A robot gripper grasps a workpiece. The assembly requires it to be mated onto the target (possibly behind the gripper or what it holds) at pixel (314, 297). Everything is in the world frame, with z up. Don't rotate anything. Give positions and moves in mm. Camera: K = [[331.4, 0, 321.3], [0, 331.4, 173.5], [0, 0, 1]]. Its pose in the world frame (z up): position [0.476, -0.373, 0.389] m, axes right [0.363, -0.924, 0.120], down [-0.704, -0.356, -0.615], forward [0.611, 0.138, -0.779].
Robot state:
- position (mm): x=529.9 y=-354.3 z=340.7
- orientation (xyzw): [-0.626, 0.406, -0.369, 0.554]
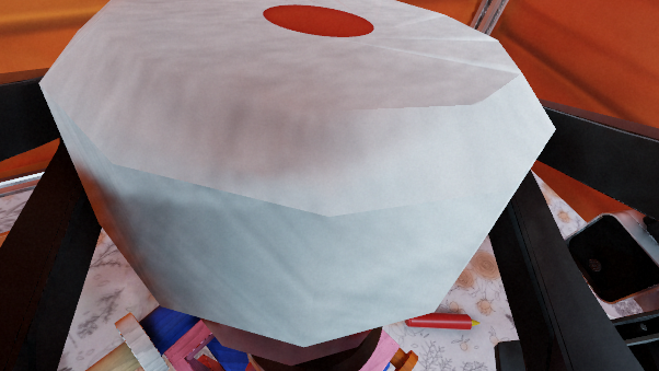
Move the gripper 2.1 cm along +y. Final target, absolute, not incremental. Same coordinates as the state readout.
x=529.9 y=-333.3 z=340.7
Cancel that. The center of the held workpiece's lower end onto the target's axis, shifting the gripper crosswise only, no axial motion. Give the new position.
x=526.7 y=-363.5 z=340.7
